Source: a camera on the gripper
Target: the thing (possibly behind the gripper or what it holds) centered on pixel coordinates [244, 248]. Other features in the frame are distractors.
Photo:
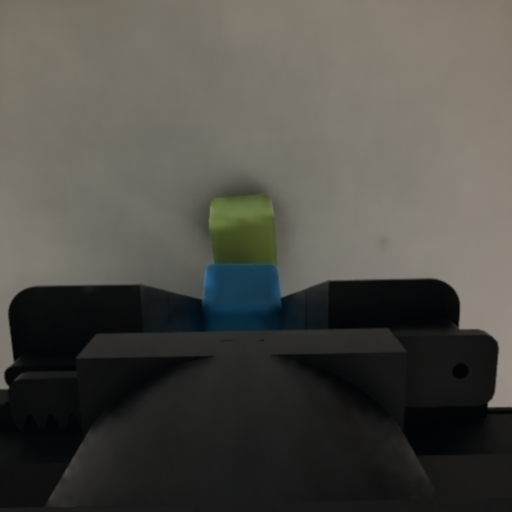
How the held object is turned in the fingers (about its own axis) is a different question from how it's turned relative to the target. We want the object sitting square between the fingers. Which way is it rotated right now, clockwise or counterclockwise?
Right now it's rotated clockwise, by 2°.
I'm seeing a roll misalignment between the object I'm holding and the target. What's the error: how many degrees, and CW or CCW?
6° CW
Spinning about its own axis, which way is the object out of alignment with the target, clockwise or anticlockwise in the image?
It's out clockwise.
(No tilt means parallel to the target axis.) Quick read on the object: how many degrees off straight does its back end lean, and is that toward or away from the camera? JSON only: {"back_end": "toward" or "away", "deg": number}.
{"back_end": "away", "deg": 5}
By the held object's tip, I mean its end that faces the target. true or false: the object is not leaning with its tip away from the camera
true
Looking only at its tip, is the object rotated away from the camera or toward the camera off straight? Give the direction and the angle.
Toward the camera, 5°
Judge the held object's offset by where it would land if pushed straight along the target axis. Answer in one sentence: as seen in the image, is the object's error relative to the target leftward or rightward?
Its error is leftward.
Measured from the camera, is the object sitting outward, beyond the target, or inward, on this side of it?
Outward
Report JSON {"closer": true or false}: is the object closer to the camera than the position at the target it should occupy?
{"closer": false}
